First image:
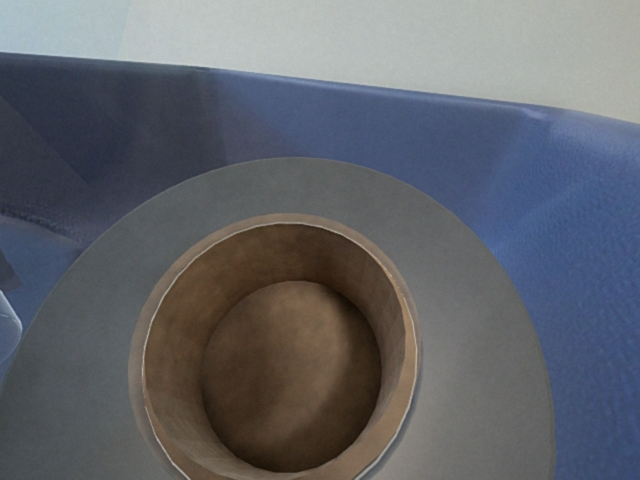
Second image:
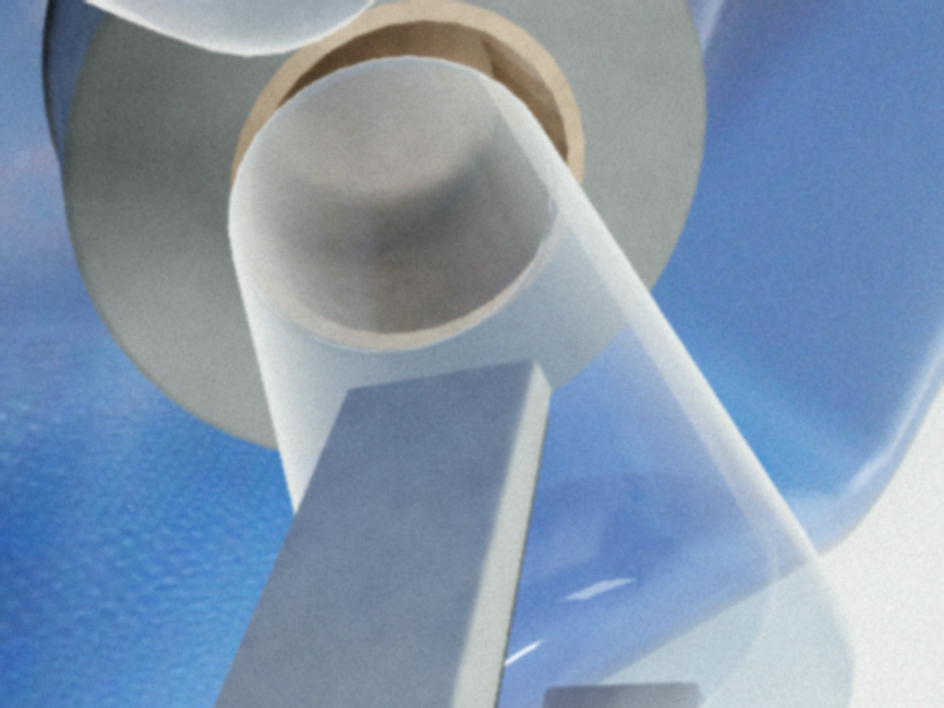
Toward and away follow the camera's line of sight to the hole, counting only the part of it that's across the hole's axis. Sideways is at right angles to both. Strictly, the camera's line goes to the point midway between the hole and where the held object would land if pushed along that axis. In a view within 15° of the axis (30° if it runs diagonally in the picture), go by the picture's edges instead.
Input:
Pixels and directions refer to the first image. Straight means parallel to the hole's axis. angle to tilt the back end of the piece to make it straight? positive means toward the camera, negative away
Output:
-7°
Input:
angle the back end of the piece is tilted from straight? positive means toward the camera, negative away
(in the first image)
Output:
+7°
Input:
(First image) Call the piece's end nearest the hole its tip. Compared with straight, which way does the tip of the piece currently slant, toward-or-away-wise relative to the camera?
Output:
Away from the camera
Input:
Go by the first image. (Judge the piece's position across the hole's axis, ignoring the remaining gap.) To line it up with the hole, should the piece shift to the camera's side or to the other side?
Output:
the other side
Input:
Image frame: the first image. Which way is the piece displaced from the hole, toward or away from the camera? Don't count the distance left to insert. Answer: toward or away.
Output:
toward
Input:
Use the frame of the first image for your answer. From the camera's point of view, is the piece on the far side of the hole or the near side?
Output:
The near side
